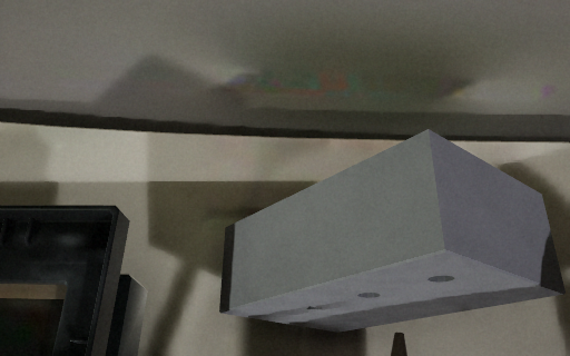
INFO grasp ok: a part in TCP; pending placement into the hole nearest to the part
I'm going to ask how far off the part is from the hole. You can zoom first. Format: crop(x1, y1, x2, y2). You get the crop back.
crop(320, 216, 460, 356)
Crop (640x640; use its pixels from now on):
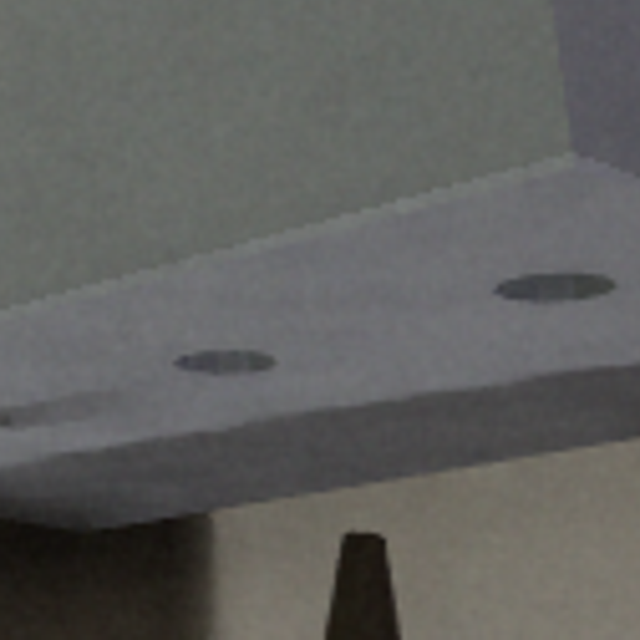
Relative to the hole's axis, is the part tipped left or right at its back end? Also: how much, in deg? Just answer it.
6° left
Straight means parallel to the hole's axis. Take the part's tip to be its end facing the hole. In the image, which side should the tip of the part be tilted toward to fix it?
Left
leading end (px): [363, 537]
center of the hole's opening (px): [226, 362]
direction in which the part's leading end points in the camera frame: [0.13, -0.83, 0.54]
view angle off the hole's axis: 77°
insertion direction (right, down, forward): [0.01, -0.89, 0.45]
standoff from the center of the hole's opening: 11 mm
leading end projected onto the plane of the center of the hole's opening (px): [347, 353]
